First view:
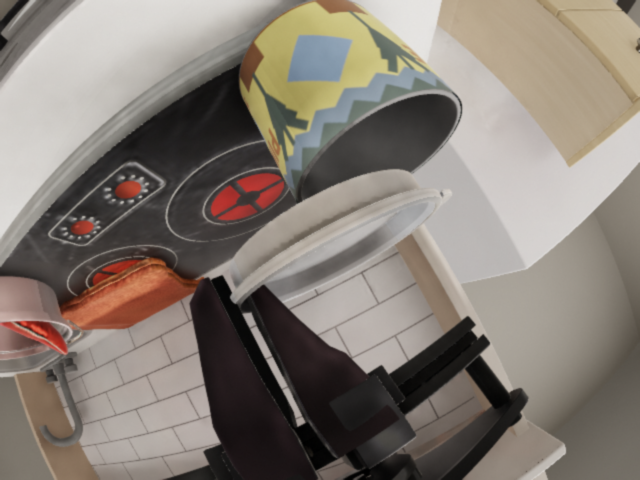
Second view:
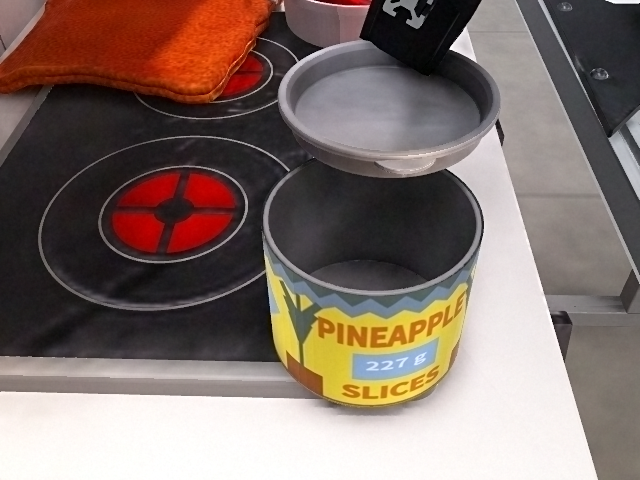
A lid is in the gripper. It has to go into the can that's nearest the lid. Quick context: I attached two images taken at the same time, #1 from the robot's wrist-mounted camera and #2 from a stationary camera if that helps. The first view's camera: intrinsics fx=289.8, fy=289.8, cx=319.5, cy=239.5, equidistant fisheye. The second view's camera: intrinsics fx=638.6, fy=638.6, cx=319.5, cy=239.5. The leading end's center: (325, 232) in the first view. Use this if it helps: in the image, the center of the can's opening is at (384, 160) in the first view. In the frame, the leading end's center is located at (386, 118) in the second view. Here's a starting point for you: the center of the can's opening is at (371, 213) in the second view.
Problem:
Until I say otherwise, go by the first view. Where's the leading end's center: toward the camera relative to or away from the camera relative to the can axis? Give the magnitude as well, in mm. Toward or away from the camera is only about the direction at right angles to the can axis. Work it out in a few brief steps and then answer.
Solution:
The first view: leading end at (325, 232), can at (384, 160)
The second view: leading end at (386, 118), can at (371, 213)
Let g be the gap along the axis, d the offset away from the first view's camera, and s the offset to the right in the first view
s ≈ -26.8 mm
In the first view it looks 7.5 mm out along the axis: 0.93 g + 0.36 d + 0.05 s = 7.5
In the second view it looks 3.0 mm across the axis (right is positive): -0.97 d + 0.24 s = 3.0
Solving: g = 13.3 mm, d = -9.7 mm
Final answer: 9.7 mm toward

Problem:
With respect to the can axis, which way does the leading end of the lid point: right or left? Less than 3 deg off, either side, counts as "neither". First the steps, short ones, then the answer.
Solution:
Leading end at (325, 232)
10 mm back along its center line: (341, 263)
If it were straight, that would be at (341, 263)
The difference has a component of 0.2 px right
At about 3.56 px/mm, that's 0.2 / 3.56 = 0.1 mm
Its rear end leans asin(0.1 / 10) = 1° that way, so its leading end points left
Final answer: neither

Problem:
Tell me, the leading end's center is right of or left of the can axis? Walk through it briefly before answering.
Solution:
Leading end at (325, 232), can at (384, 160)
Gap along the axis ≈ 13.3 mm
Pushed straight in, it lands at (304, 194)
Its miss has a component of 86.2 px left
Scale that way ≈ 3.22 px/mm
Offset = 86.2 / 3.22 = 26.8 mm
Final answer: left

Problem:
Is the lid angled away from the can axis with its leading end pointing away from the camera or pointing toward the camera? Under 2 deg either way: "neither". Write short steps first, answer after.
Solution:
If it were straight, the lid would be seen about 75° from end-on
It's seen about 75° from end-on
Its rear end leans 75 - 75 = 0°
Final answer: neither
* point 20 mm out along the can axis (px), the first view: (417, 211)
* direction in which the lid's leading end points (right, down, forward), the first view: [-0.46, -0.86, 0.24]
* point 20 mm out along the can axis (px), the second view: (374, 156)
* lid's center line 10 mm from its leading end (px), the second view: (388, 89)
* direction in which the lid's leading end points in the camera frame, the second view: [0.02, 0.72, 0.69]
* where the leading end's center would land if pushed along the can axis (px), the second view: (384, 154)
